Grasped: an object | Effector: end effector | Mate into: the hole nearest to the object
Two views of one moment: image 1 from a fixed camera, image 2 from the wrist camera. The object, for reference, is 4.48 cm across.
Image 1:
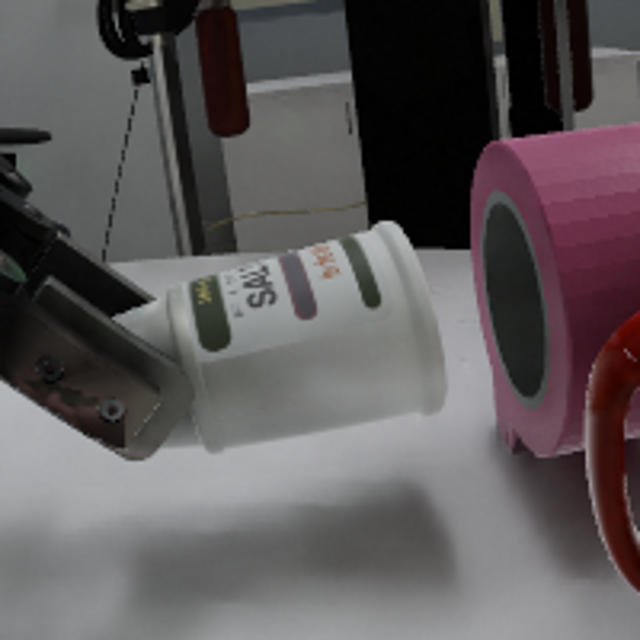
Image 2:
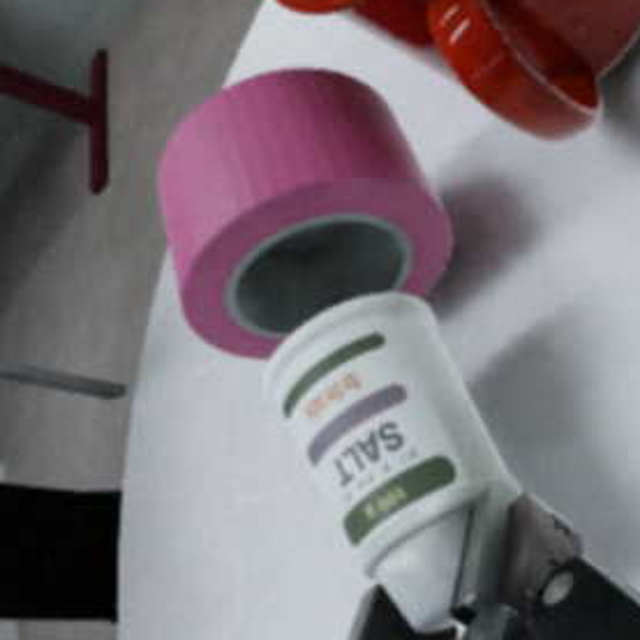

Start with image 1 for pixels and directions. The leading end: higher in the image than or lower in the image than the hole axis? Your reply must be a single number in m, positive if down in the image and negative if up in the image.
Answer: 0.000

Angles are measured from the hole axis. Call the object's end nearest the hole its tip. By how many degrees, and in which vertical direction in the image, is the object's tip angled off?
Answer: 5.9° up

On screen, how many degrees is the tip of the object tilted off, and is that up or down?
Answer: 5.9°, up

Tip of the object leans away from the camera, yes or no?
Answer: Yes

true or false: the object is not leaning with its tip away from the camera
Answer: false
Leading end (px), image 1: (415, 316)
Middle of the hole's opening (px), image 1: (511, 300)
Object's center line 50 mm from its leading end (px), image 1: (196, 372)
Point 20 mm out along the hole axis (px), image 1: (426, 315)
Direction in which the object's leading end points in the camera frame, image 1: [0.95, -0.23, 0.19]
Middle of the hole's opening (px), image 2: (321, 281)
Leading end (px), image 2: (348, 351)
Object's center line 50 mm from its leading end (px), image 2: (443, 531)
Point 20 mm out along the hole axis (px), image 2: (344, 344)
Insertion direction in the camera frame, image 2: [-0.33, -0.73, 0.60]
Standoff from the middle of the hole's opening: 0.023 m
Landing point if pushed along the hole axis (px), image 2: (322, 279)
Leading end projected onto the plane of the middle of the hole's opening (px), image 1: (512, 300)
